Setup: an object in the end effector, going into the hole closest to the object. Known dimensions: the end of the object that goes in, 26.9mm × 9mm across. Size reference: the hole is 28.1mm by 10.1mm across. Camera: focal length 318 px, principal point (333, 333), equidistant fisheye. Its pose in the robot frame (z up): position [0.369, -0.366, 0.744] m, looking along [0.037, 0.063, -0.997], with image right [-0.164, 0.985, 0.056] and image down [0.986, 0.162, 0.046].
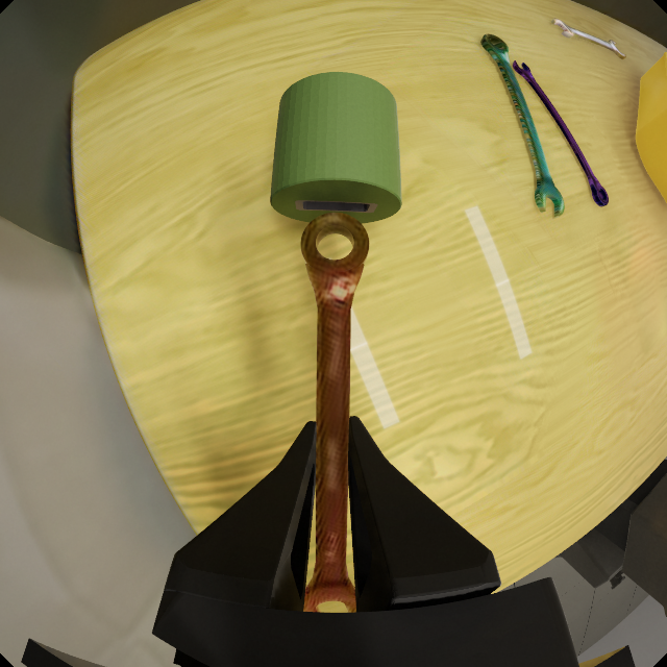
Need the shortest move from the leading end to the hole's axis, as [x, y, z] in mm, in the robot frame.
[0.0, 0.3, -3.8]
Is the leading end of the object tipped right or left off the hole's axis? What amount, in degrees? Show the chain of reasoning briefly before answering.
Leading end at (335, 216)
50 mm back along its center line: (333, 337)
If it were straight, that would be at (332, 337)
The difference has a component of 0.9 px right
At about 2.58 px/mm, that's 0.9 / 2.58 = 0.3 mm
Its rear end leans asin(0.3 / 50) = 0° that way
Final answer: 0°
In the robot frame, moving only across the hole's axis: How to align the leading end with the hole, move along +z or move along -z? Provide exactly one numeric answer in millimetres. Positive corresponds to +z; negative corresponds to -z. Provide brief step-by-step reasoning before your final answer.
Move right ≈ 0.1 mm, along [-0.14, 0.99, 0.06]
Move farther from the camera ≈ 3.8 mm, along [-0.01, 0.06, -1.00]
z: 0.1 × 0.06 + 3.8 × -1.0 = -3.8 mm
Final answer: -3.8
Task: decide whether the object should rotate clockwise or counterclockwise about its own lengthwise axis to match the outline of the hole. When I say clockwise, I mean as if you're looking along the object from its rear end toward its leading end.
clockwise
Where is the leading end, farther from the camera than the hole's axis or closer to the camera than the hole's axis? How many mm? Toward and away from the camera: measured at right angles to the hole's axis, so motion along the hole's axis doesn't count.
closer, 3.8 mm
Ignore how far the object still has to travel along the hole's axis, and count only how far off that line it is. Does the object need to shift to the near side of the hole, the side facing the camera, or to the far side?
far
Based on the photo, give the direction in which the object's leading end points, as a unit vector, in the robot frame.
[-0.98, -0.14, -0.14]
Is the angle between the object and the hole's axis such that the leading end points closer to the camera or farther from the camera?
farther
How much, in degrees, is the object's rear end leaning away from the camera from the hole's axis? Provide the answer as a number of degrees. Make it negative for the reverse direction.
-8
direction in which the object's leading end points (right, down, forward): [0.01, -1.00, 0.10]
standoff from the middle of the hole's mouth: 5.7 mm
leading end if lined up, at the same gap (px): (335, 218)
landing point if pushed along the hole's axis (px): (335, 203)
